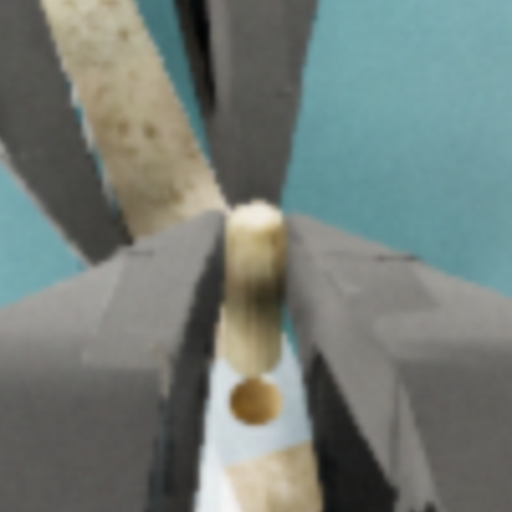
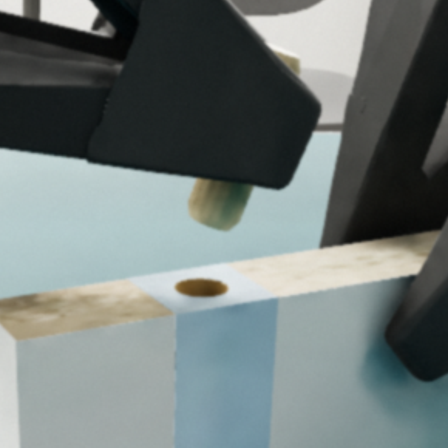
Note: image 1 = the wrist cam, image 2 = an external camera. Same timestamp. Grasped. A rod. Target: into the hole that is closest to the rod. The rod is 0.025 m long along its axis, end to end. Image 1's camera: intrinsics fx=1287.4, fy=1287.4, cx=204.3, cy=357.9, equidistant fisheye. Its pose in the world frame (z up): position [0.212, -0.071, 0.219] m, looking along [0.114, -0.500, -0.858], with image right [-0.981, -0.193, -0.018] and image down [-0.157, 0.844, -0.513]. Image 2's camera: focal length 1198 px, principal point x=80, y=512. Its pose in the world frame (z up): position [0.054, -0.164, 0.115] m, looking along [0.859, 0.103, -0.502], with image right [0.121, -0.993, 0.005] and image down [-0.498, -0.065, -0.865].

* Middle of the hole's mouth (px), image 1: x=255, y=401
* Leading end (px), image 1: x=252, y=363
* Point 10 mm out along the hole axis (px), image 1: x=256, y=367
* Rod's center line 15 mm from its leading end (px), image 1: x=255, y=278
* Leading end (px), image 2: x=209, y=221
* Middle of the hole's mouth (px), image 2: x=201, y=287
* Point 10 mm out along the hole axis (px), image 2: x=205, y=221
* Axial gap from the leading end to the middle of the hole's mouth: 9.7 mm
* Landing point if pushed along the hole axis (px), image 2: x=205, y=286
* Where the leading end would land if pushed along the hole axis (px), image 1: x=251, y=397
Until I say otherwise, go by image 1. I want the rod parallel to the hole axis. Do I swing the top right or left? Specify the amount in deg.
0°
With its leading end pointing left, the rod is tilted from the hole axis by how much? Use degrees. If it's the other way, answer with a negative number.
0
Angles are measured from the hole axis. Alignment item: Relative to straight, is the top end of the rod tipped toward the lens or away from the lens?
The top end is tipped 18° away from the lens.
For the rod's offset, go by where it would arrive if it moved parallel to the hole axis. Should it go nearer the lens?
Yes
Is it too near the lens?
No
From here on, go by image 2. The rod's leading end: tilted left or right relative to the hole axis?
Left
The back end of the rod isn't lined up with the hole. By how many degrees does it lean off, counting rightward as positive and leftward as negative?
+18°
